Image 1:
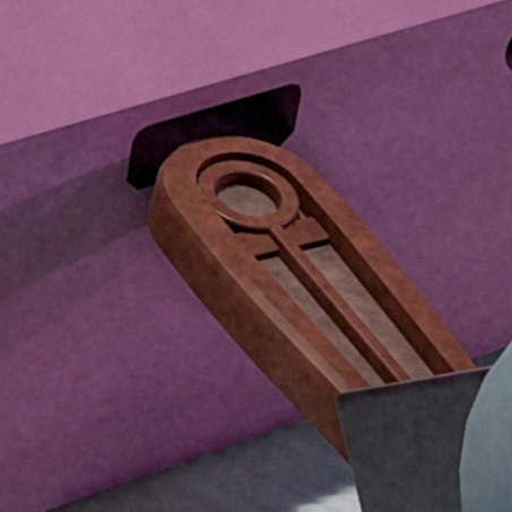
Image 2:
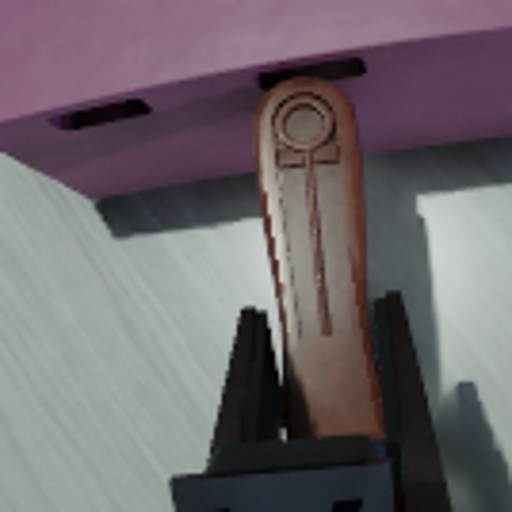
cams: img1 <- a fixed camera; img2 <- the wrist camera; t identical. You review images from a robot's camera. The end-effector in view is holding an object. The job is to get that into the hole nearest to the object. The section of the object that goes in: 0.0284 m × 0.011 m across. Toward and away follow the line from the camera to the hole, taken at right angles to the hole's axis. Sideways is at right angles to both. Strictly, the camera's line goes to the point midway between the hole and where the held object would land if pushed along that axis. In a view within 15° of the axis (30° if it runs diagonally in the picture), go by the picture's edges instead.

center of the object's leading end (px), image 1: [194, 157]
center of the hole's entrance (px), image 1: [214, 136]
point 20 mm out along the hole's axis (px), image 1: [282, 218]
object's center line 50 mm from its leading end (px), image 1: [372, 369]
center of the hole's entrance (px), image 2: [309, 74]
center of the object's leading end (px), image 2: [300, 81]
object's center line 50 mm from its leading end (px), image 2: [318, 256]
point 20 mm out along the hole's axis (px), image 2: [316, 142]
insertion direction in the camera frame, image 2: [-0.09, -0.99, 0.10]
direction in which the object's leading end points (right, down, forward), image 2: [-0.09, -0.99, 0.10]
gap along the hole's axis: 0.2 mm
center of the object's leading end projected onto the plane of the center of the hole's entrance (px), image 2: [300, 80]
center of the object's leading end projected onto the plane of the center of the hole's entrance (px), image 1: [194, 157]

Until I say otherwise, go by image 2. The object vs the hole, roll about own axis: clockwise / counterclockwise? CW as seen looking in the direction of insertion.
clockwise

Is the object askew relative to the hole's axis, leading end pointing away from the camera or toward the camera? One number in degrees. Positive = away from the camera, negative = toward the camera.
0

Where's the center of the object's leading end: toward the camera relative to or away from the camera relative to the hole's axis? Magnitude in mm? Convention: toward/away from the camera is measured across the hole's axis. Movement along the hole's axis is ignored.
away, 3.6 mm

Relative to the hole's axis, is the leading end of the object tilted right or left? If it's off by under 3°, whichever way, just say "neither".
neither
